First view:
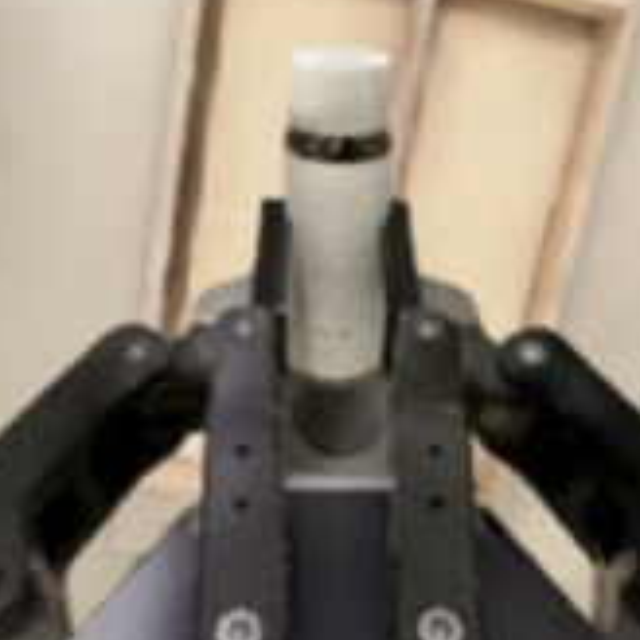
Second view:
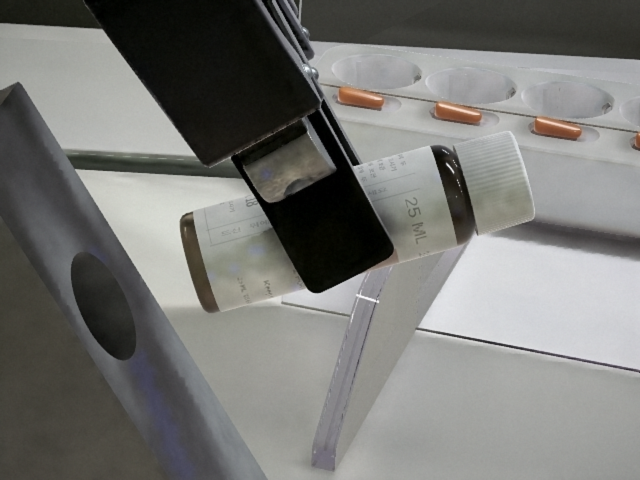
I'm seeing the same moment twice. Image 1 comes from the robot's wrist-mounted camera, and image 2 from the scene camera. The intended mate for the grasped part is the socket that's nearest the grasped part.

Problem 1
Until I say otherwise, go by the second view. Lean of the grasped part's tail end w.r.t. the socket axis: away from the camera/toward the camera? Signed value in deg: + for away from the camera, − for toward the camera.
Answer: 16
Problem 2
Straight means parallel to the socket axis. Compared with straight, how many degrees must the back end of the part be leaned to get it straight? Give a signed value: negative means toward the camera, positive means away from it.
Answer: -16°
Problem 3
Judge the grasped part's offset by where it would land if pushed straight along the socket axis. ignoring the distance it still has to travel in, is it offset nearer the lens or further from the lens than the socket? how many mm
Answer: further from the lens, 6.2 mm
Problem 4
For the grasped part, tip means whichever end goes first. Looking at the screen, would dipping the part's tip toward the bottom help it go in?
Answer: Yes
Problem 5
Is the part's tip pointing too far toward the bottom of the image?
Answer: No
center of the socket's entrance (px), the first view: (337, 417)
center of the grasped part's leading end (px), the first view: (334, 362)
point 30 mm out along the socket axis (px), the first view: (364, 350)
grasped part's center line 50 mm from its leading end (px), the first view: (337, 183)
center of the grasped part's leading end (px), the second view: (191, 265)
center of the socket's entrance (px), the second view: (104, 305)
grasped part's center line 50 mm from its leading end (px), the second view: (404, 207)
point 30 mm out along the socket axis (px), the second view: (217, 254)
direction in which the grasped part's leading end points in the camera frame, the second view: [-0.96, 0.27, 0.02]
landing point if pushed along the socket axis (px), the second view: (113, 301)
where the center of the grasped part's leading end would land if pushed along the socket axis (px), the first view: (317, 409)
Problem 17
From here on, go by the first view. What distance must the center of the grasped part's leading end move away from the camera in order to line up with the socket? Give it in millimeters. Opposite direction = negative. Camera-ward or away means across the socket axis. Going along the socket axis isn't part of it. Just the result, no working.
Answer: -0.3
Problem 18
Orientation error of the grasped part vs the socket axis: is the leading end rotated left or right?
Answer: right
